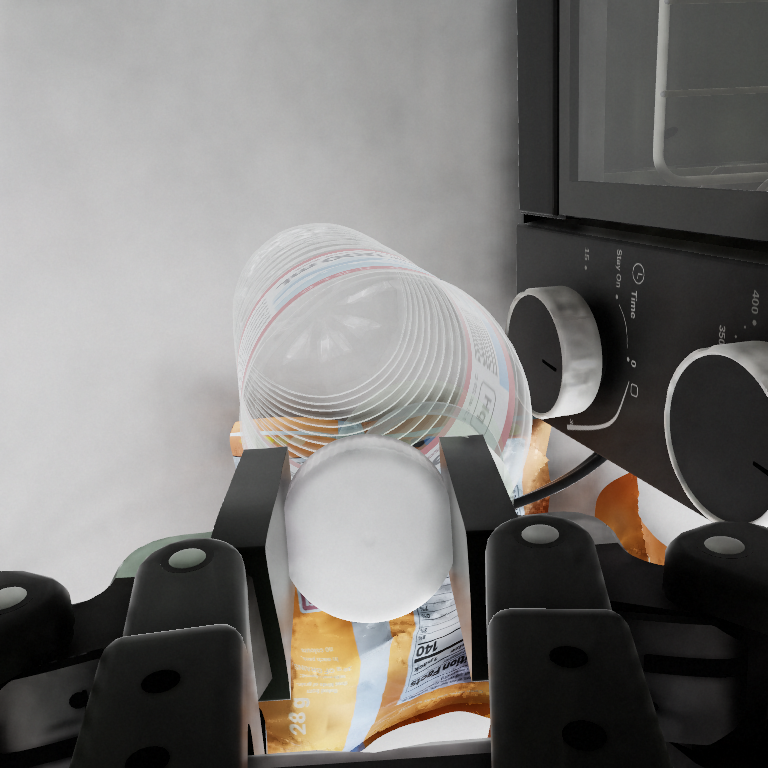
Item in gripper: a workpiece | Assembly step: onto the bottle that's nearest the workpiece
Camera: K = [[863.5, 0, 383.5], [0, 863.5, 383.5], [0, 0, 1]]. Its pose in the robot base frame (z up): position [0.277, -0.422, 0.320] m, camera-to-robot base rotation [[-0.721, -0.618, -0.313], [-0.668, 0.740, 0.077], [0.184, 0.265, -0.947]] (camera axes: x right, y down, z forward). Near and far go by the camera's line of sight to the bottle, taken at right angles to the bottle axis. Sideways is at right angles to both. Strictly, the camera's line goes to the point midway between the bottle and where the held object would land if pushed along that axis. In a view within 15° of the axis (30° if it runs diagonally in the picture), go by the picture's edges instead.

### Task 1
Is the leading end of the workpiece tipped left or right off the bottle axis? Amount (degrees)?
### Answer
4° right
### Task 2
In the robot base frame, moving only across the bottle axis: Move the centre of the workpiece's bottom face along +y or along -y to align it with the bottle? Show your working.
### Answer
Move right ≈ 11.8 mm, along [-0.37, -0.93, 0.00]
Move to the far side ≈ 4.7 mm, along [-0.93, 0.37, 0.00]
y: 11.8 × -0.93 + 4.7 × 0.37 = -9.2 mm
Final answer: -y
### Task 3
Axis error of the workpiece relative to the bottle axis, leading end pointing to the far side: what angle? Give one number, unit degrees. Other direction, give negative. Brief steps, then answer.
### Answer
Leading end at (367, 518)
10 mm back along its center line: (368, 536)
If it were straight, that would be at (379, 545)
The difference has a component of 12.1 px to the near side
At about 6.06 px/mm, that's 12.1 / 6.06 = 2.0 mm
Its back end leans asin(2.0 / 10) = 12° that way, so its leading end points to the far side
Final answer: +12
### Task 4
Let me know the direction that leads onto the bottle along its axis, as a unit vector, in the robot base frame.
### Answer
[0.00, 0.00, -1.00]
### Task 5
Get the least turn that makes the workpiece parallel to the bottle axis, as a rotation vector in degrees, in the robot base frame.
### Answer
[-1, -12, 0]
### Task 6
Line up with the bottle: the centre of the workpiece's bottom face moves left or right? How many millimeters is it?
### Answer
11.8 mm right
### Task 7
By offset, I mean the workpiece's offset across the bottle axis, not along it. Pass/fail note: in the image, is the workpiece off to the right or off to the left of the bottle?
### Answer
Off to the left
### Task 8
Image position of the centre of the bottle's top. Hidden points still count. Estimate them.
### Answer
(428, 480)
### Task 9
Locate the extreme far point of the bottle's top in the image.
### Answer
(459, 544)
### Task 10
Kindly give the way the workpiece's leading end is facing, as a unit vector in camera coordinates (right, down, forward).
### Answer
[-0.03, -0.12, 0.99]
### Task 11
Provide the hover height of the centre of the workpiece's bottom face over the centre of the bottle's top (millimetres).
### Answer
11.9
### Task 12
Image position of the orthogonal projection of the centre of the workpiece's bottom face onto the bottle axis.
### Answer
(445, 507)
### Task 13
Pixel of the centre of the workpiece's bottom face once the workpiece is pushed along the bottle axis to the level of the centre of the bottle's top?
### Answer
(356, 489)
